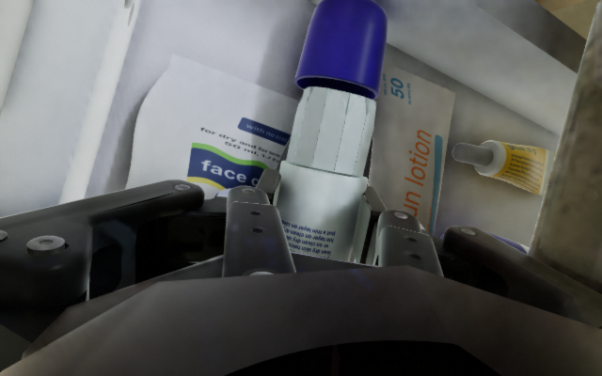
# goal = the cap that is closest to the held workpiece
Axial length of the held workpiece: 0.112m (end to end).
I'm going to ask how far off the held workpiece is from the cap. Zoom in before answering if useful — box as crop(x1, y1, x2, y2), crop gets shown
crop(150, 0, 490, 340)
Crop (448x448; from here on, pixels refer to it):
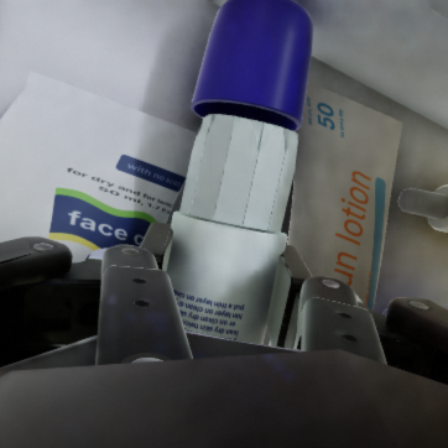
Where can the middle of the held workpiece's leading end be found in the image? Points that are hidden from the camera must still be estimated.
[249, 126]
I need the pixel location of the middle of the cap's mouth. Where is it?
[245, 118]
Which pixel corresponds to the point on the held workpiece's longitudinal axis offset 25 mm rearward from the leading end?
[232, 207]
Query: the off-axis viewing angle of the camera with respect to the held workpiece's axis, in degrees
82
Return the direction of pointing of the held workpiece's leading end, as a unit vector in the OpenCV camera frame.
[0.20, -0.97, -0.12]
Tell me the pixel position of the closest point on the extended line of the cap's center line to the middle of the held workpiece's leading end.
[242, 131]
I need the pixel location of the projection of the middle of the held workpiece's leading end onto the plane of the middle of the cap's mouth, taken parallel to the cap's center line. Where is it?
[252, 113]
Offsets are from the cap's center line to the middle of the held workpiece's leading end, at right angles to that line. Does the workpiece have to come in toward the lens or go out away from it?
out
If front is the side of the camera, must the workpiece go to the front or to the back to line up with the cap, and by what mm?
To the back, 8.0 mm.
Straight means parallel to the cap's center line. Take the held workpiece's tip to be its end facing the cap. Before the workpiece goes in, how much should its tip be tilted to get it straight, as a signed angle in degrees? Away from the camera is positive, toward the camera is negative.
+4°
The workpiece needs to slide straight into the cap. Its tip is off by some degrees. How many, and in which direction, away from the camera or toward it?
4 degrees, toward the camera.
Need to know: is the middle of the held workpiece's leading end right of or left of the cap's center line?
Right
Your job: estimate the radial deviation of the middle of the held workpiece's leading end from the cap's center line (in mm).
8.3
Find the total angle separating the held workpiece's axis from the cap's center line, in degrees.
4
